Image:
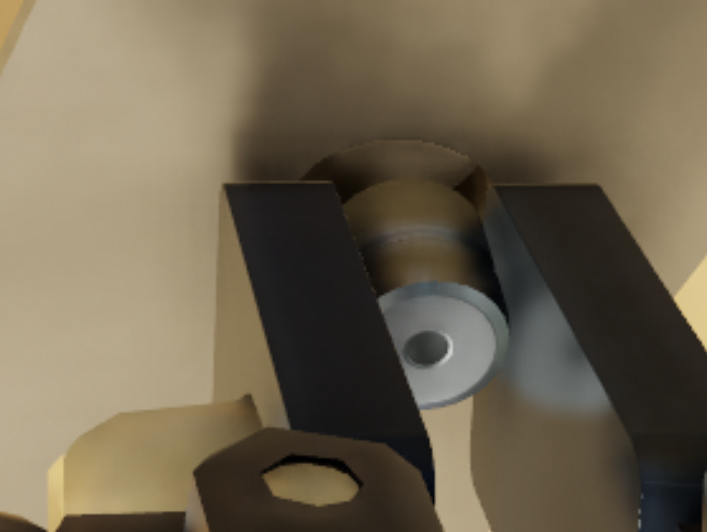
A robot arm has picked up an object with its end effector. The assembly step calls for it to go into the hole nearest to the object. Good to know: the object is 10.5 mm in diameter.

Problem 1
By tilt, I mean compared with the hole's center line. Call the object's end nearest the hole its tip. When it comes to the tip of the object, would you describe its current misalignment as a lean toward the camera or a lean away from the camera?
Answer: Away

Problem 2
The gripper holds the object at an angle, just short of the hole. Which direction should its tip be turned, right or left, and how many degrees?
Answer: Right, 4 degrees

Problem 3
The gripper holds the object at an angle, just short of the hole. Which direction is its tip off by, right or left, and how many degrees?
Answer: Left, 4 degrees
